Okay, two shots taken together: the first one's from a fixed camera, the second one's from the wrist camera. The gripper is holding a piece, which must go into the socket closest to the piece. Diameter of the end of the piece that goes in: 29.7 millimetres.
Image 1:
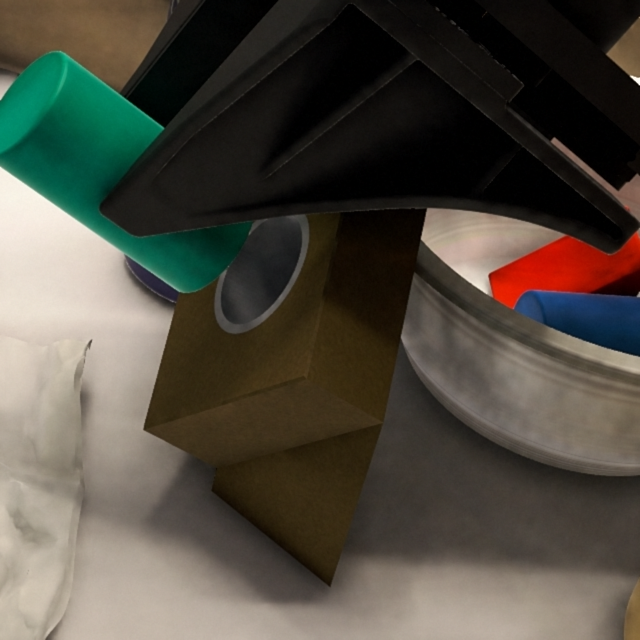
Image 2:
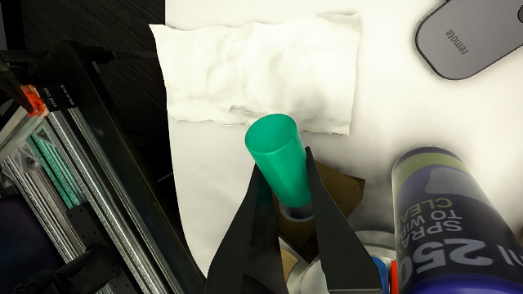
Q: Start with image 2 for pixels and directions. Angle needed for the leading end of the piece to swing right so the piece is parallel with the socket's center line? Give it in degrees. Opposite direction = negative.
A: 0.9
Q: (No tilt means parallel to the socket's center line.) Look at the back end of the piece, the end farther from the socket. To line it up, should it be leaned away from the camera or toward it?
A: Away
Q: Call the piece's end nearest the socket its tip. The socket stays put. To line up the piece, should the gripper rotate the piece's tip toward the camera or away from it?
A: Rotate the tip 4.7° toward the camera.
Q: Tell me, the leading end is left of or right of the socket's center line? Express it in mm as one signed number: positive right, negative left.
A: 0.5
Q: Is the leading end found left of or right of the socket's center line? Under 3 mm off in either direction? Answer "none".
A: none
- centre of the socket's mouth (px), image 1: [260, 268]
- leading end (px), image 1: [214, 242]
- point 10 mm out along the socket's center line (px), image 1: [230, 250]
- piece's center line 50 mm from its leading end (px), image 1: [56, 127]
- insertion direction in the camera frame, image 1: [0.73, 0.43, 0.52]
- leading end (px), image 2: [296, 188]
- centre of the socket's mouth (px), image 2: [301, 200]
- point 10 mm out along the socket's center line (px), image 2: [297, 192]
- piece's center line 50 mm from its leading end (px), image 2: [274, 143]
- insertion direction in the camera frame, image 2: [0.38, 0.67, 0.64]
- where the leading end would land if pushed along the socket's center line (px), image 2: [301, 199]
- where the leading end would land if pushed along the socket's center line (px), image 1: [259, 268]
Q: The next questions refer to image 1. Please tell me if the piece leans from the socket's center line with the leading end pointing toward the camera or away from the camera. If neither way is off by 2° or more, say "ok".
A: ok
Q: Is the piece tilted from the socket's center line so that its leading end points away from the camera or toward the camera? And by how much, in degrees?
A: toward, 1.5°
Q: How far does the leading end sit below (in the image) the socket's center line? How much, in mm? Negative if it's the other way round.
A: 0.2
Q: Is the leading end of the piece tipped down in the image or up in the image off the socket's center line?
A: down
